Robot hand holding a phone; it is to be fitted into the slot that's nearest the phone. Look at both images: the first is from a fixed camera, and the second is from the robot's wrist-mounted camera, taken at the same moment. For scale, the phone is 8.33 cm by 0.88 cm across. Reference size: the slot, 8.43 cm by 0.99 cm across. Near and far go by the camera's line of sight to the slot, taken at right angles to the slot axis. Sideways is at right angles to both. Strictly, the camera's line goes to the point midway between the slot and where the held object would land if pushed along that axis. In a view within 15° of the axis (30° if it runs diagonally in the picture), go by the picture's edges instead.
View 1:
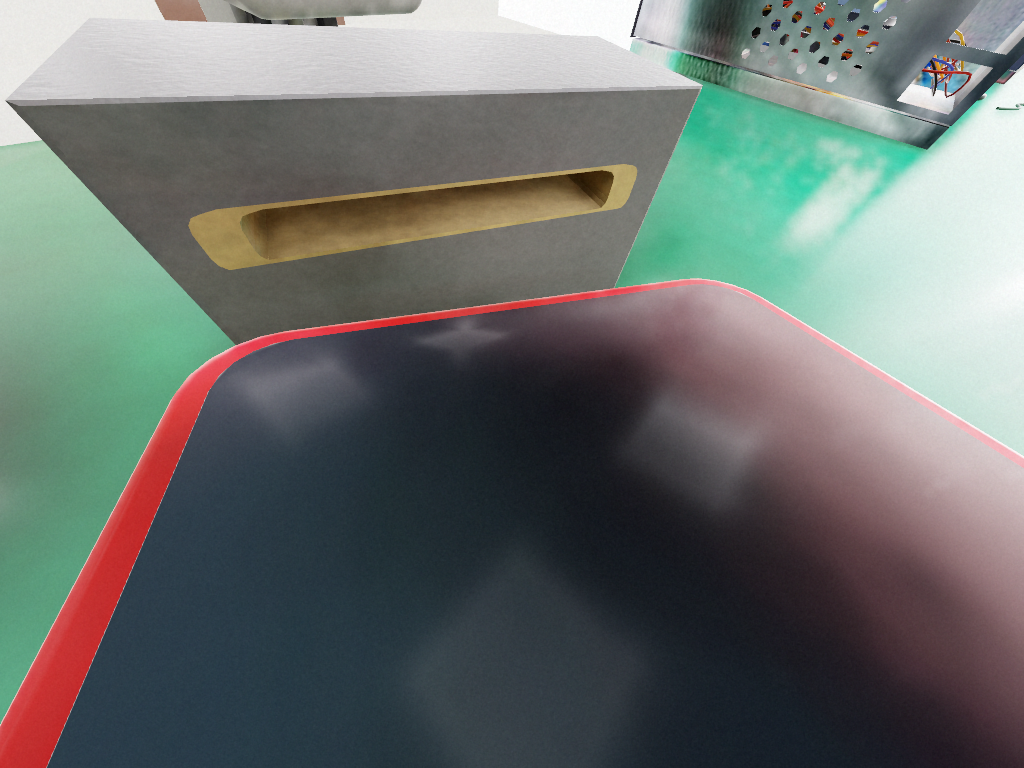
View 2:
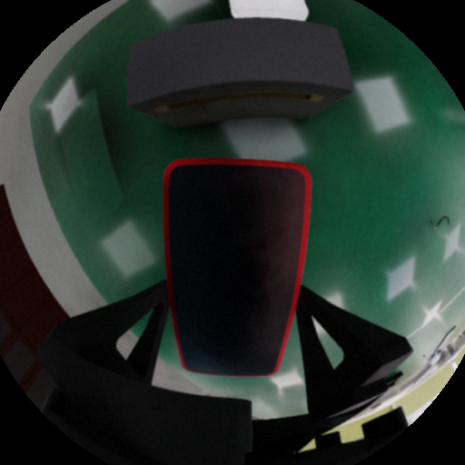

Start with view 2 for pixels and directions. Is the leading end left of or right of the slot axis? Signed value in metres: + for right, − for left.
-0.0035
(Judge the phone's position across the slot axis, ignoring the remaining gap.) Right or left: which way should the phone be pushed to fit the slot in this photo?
It should be pushed to the right.
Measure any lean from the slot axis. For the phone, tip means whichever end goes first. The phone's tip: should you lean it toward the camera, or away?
toward
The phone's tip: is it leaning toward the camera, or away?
away
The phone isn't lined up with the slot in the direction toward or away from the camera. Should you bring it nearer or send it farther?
Farther
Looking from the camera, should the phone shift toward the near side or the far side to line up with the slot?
Far side
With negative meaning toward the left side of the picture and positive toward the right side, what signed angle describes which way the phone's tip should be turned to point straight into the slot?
-6.0°
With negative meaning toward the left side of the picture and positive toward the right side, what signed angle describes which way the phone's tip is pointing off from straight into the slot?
+6.0°
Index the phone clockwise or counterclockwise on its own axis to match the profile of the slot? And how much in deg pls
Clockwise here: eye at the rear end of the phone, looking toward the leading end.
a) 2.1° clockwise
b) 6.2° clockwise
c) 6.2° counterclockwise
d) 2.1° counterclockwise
d
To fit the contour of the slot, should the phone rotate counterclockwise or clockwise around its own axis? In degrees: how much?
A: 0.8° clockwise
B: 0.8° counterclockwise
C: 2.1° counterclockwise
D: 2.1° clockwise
C
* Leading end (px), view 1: x=514, y=318
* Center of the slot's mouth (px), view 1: x=460, y=209
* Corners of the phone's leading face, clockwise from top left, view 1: x=240, y=330, x=702, y=272, x=683, y=310, x=271, y=377
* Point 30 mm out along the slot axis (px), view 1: x=513, y=293
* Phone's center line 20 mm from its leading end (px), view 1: x=567, y=407
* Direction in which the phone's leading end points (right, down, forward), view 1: [-0.32, -0.68, 0.66]
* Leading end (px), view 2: x=237, y=159
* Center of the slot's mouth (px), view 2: x=238, y=96
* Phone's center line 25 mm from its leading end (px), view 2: x=236, y=204
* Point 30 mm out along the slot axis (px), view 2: x=243, y=145
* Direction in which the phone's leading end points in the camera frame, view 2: [0.03, -0.98, -0.18]
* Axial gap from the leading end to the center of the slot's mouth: 0.0376 m
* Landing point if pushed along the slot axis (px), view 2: x=232, y=96
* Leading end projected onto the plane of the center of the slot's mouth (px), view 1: x=444, y=203
